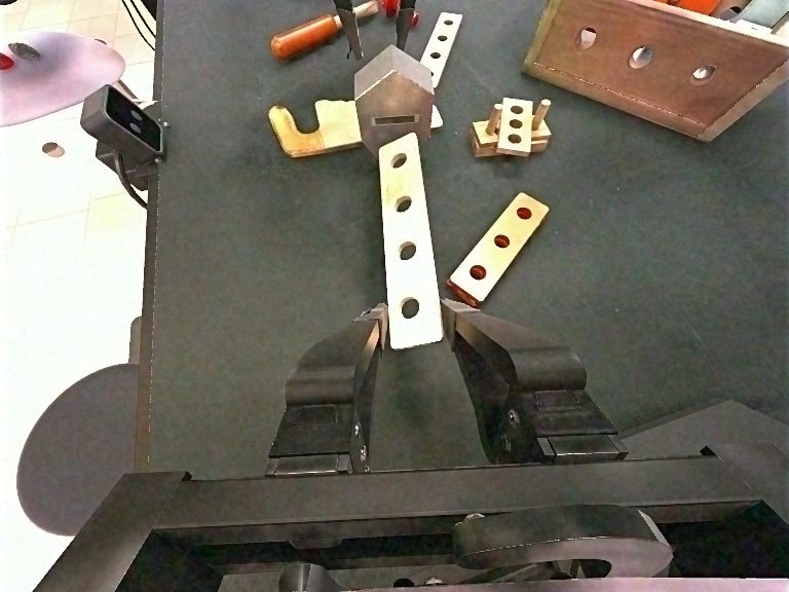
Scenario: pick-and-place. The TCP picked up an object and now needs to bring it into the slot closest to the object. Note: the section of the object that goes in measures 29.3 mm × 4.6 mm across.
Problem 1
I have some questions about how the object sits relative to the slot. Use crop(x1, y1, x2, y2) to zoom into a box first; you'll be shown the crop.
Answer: crop(290, 50, 520, 280)
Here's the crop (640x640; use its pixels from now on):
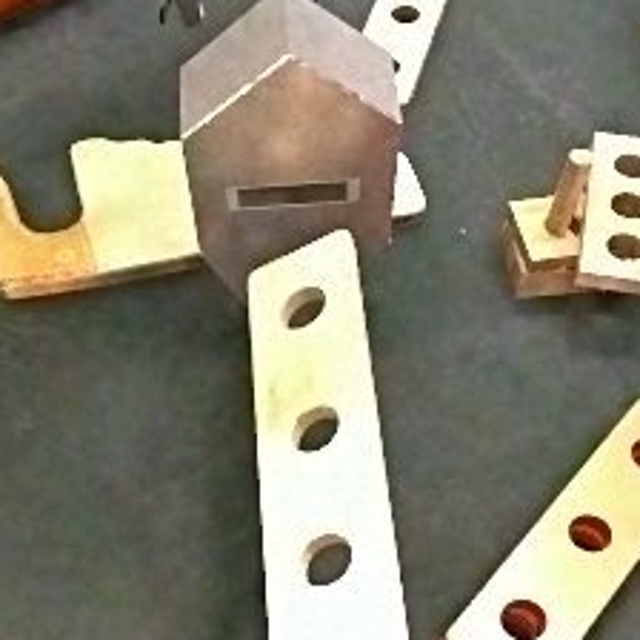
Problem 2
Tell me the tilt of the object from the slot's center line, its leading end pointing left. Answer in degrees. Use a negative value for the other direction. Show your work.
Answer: Leading end at (299, 257)
50 mm back along its center line: (314, 408)
If it were straight, that would be at (312, 410)
The difference has a component of 2.4 px right
At about 4.2 px/mm, that's 2.4 / 4.2 = 0.6 mm
Its back end leans asin(0.6 / 50) = 1° that way, so its leading end points left
So: 1
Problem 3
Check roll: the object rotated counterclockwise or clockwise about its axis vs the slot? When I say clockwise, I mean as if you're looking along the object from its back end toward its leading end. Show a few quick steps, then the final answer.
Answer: Across its leading end, its midline runs from (251, 279) to (349, 232)
Matched to the slot, that would run from (245, 261) to (353, 252)
So it's rolled about 23° counterclockwise
So: counterclockwise
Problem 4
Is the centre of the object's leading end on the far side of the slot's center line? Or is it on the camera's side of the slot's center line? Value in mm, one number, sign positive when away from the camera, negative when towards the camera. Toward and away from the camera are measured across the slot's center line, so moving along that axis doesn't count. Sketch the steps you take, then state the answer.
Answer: Leading end at (299, 257), slot at (293, 194)
Gap along the axis ≈ 19.0 mm
Pushed straight in, it lands at (295, 206)
Its miss has a component of 11.3 px away from the camera
Scale that way ≈ 3.65 px/mm
Offset = 11.3 / 3.65 = 3.1 mm
So: 3.1
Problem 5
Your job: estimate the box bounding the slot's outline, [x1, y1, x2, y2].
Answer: [236, 181, 349, 208]
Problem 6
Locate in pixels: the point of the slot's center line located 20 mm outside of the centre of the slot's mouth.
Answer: (297, 249)
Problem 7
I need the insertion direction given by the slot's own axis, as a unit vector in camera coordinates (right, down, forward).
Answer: [-0.06, -0.94, 0.34]
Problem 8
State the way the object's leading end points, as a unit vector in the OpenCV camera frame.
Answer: [-0.07, -0.93, 0.35]
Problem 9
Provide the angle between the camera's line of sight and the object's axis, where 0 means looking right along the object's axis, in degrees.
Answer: 38
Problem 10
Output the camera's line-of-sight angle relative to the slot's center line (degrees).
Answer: 35
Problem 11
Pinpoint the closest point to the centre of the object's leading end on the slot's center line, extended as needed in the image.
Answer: (297, 246)
